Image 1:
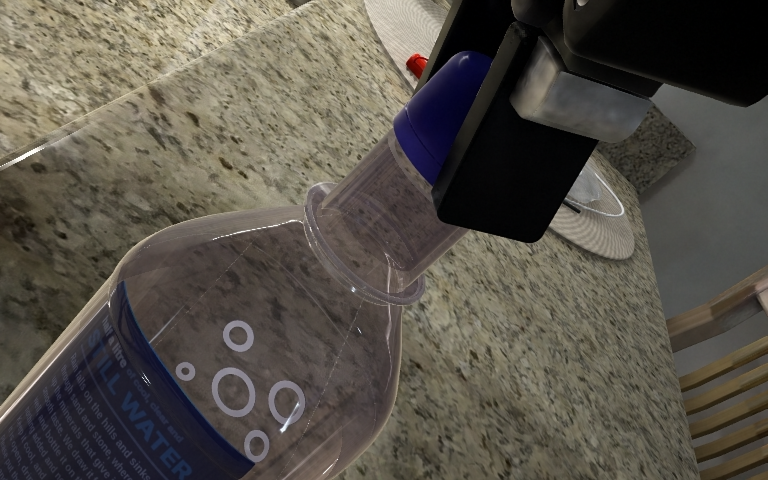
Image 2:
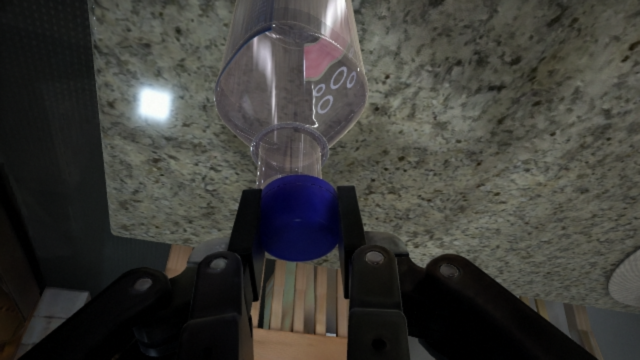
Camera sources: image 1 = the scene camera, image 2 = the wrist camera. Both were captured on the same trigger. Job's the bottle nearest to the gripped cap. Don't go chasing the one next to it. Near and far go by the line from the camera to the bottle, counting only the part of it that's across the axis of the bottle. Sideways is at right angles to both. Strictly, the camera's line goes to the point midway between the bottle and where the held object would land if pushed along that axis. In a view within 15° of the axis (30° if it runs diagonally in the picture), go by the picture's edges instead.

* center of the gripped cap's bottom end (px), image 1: [449, 167]
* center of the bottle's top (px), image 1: [436, 174]
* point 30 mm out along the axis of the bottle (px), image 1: [548, 65]
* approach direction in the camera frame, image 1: [-0.65, 0.63, 0.43]
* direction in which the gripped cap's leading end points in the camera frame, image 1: [-0.64, 0.64, 0.43]
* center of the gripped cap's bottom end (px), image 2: [299, 200]
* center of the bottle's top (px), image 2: [289, 192]
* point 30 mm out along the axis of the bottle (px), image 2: [287, 264]
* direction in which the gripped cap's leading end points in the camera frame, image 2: [-0.04, -0.75, 0.66]
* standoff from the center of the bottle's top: 1.5 mm
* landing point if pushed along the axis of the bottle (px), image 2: [299, 197]
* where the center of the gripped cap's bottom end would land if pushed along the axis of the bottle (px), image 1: [444, 172]
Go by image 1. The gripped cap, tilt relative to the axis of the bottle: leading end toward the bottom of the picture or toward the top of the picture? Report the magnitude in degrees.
down, 1°
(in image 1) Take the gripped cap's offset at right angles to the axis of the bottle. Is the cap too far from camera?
Yes
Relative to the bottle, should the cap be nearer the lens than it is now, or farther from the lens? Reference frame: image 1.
Nearer
